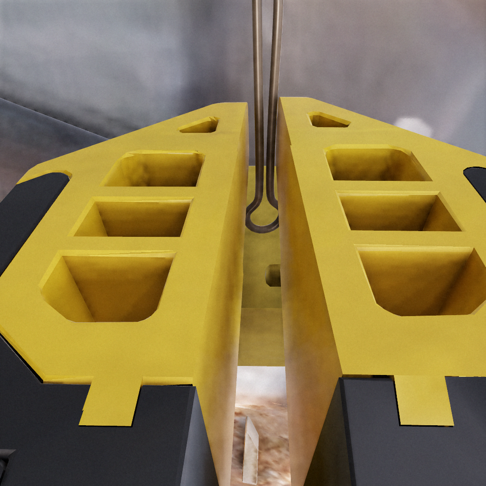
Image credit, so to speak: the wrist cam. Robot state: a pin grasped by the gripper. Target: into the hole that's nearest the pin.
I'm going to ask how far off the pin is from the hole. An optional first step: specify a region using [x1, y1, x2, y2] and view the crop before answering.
[110, 70, 370, 330]
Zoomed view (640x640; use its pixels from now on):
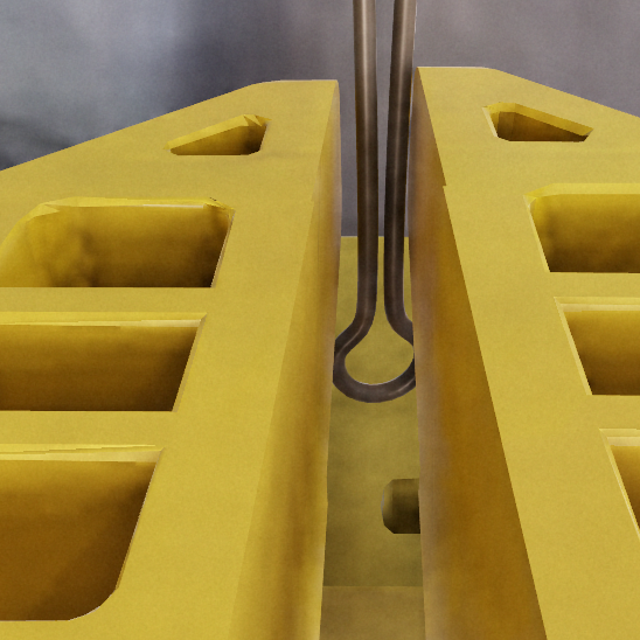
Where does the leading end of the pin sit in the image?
[379, 400]
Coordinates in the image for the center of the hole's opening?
[451, 504]
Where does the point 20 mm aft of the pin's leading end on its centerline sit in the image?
[381, 177]
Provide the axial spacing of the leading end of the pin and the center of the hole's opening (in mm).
16
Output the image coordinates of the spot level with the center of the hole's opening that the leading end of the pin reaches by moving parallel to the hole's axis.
[377, 495]
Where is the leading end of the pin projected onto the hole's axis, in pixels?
[462, 410]
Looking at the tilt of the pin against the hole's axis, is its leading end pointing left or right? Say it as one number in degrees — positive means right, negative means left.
1
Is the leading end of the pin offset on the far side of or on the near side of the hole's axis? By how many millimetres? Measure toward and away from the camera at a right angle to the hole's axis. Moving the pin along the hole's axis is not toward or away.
0 mm
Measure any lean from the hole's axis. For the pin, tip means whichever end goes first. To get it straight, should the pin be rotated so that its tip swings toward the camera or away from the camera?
Away from the camera
